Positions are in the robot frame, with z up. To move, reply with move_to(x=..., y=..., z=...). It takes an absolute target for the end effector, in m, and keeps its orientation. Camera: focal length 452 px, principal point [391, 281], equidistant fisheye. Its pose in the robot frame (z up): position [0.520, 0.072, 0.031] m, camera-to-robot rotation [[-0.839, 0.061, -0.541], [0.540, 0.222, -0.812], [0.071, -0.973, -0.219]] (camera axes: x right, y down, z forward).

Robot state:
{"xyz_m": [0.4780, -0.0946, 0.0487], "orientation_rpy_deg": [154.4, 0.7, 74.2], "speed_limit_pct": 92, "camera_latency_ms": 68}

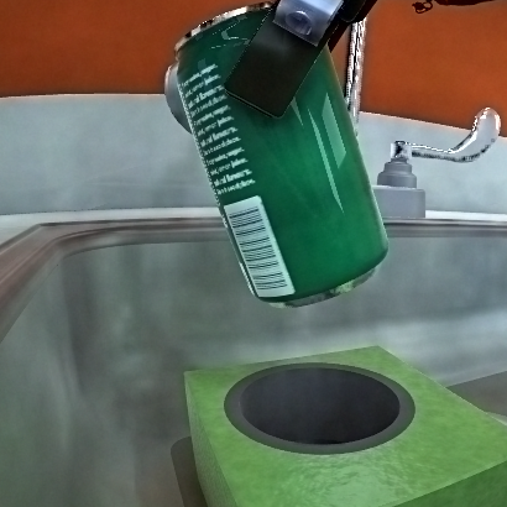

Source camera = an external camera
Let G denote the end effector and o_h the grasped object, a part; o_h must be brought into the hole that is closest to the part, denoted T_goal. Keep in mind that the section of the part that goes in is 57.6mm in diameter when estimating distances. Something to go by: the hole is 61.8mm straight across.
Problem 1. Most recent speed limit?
92%
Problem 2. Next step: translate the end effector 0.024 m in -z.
move_to(x=0.4780, y=-0.0946, z=0.0247)
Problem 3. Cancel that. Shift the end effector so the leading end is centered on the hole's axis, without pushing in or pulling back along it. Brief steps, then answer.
Now at [0.4780, -0.0946, 0.0487]
Move by [0.0092, 0.0179, 0.0000]
x: 0.4780 + 0.0092 = 0.4872
y: -0.0946 + 0.0179 = -0.0767
z: 0.0487 + 0.0000 = 0.0487
Answer: move_to(x=0.4872, y=-0.0767, z=0.0487)
